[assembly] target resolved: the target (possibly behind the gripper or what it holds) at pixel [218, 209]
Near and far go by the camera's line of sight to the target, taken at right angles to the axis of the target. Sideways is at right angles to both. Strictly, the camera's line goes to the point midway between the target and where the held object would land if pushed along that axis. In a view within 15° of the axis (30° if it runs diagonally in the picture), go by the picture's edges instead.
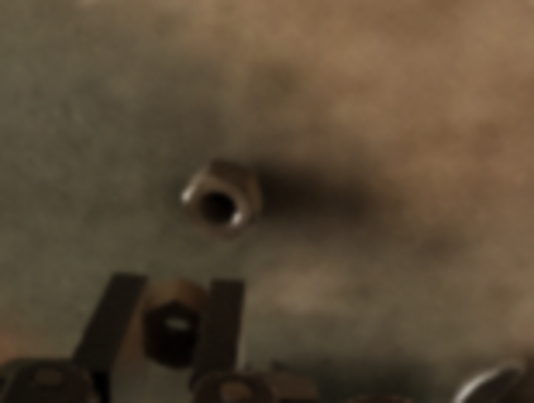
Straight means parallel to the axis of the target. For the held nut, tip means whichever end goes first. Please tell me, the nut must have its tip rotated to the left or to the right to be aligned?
To the right.

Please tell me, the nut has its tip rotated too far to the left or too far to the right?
Too far to the left.

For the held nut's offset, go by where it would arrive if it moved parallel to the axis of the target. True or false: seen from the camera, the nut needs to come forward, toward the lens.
True
